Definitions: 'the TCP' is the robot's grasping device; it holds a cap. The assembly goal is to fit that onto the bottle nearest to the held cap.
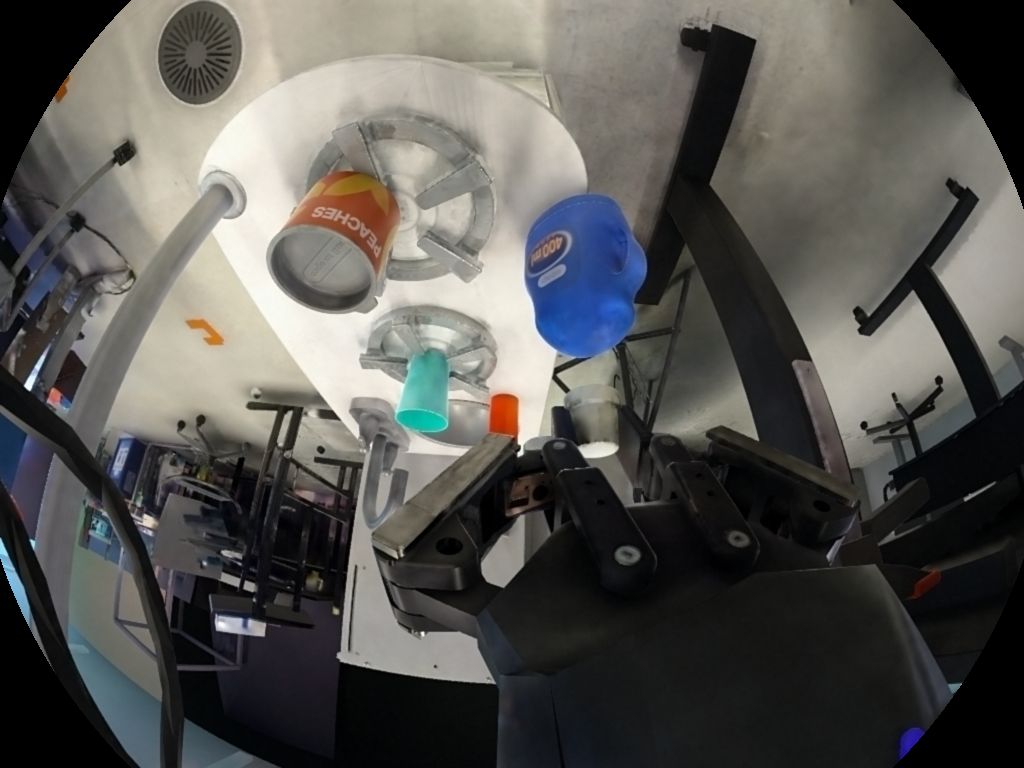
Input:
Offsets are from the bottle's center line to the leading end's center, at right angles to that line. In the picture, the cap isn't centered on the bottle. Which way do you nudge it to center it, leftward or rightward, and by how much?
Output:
Rightward, 3 mm
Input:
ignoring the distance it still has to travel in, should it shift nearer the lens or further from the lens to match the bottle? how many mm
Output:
further from the lens, 5 mm
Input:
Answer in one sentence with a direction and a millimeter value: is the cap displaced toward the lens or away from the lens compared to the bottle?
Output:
It is displaced 5 mm toward the lens.
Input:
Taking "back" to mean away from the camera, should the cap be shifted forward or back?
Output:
back
